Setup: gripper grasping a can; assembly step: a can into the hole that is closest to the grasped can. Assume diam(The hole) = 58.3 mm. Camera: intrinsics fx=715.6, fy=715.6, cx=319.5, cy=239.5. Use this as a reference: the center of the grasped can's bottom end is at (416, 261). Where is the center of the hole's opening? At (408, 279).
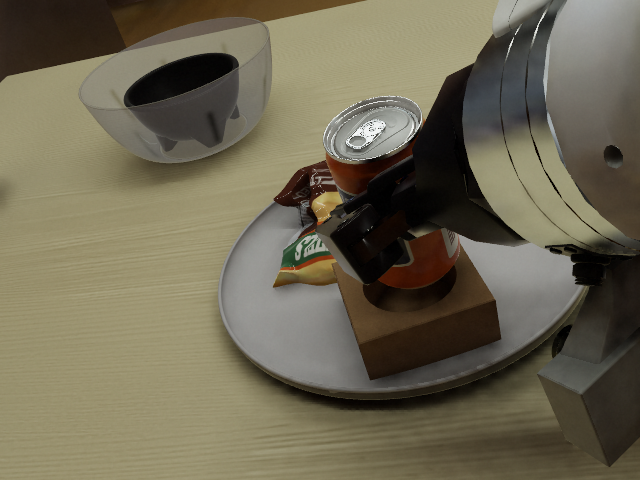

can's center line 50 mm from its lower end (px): (397, 202)
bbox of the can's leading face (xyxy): [379, 233, 454, 290]
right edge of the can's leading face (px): (453, 250)
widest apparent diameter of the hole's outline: 95 px
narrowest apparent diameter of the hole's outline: 61 px
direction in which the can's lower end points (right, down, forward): [0.31, 0.69, 0.66]
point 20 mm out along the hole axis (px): (402, 254)
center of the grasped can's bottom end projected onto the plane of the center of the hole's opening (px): (418, 268)
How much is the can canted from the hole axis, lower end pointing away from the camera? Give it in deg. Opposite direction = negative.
7
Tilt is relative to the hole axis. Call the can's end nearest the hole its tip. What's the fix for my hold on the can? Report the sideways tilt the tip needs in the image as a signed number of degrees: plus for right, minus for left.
-4°
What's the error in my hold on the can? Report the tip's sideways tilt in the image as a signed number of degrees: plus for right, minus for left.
4°
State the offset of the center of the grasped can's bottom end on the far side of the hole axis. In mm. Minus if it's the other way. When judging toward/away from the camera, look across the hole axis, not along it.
8
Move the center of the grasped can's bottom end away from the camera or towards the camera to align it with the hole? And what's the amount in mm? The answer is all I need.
towards, 8 mm
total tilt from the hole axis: 8 deg
